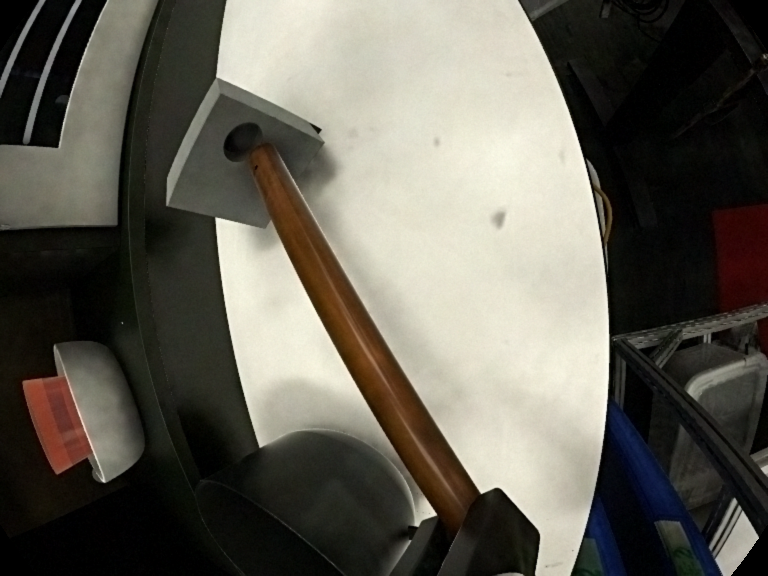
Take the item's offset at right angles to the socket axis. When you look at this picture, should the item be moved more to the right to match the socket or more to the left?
left

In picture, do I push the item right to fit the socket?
No

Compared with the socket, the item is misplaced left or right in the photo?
Right

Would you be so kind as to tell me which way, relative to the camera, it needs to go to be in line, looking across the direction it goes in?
Toward the camera

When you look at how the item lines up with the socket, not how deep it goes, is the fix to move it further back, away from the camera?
No

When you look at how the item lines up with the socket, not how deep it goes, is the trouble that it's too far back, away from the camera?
Yes
